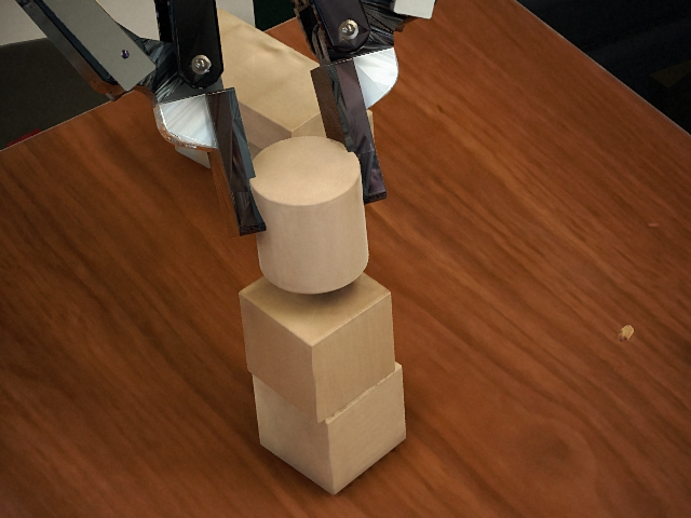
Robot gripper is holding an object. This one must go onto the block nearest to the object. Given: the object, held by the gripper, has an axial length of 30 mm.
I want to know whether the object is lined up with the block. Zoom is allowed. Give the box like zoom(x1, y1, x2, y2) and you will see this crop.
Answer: zoom(190, 140, 450, 400)
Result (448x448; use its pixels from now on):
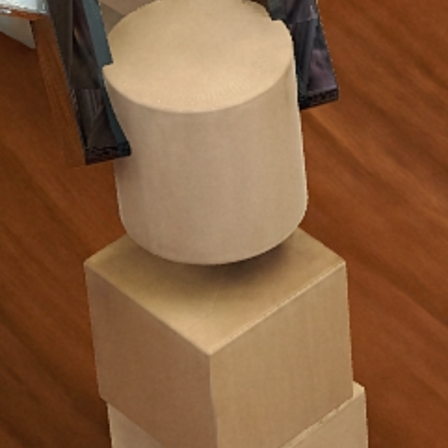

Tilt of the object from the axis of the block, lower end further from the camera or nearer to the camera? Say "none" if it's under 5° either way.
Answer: none

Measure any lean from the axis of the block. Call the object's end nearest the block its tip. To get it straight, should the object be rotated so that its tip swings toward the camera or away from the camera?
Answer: Away from the camera
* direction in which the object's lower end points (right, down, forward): [0.07, 0.77, 0.64]
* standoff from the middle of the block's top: 8.3 mm
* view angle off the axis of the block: 47°
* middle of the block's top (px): [214, 259]
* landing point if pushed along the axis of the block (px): [217, 245]

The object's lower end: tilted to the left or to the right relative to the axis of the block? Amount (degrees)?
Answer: 1° right
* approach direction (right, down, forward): [0.05, 0.74, 0.67]
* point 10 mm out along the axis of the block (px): [210, 211]

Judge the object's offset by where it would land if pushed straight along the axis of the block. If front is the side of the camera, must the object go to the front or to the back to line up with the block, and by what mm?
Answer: To the front, 3.1 mm.
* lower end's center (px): [213, 205]
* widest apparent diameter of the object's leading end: 188 px
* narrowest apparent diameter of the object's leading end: 120 px
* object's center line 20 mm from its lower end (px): [202, 102]
